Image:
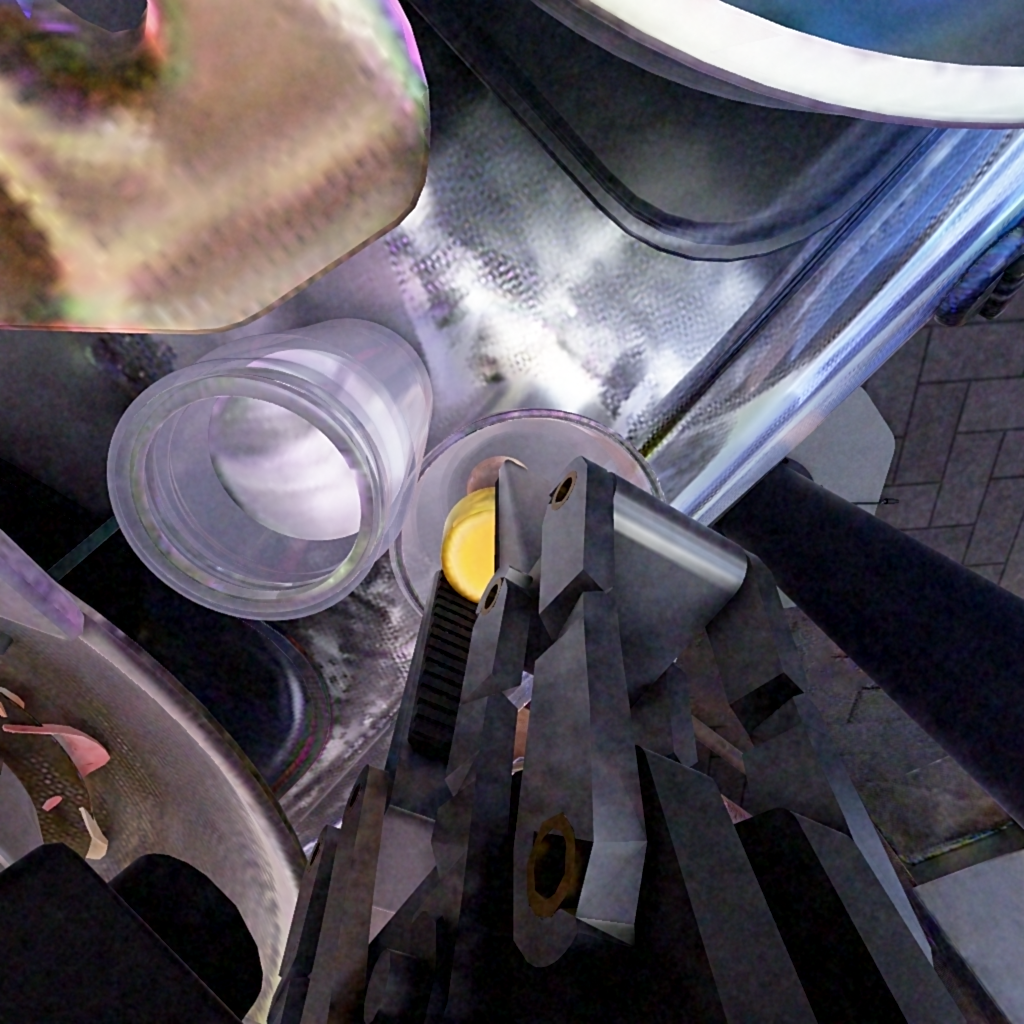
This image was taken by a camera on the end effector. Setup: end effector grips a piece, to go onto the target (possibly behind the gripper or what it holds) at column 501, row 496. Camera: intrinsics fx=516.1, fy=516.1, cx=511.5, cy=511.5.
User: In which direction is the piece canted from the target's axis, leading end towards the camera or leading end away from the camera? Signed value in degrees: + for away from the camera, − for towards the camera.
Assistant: -3
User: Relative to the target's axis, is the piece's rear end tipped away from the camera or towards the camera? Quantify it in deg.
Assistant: 3 deg away
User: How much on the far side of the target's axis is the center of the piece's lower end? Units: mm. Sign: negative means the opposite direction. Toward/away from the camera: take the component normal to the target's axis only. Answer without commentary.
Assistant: 0
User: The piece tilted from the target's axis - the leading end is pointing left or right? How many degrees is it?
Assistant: 1 deg left
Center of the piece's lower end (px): (495, 535)
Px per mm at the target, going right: 2.8
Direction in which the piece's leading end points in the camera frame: [-0.08, -0.44, 0.90]
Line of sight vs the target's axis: 21 deg
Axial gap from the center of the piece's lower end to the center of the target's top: 32 mm
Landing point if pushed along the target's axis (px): (493, 497)
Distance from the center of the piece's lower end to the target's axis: 3 mm
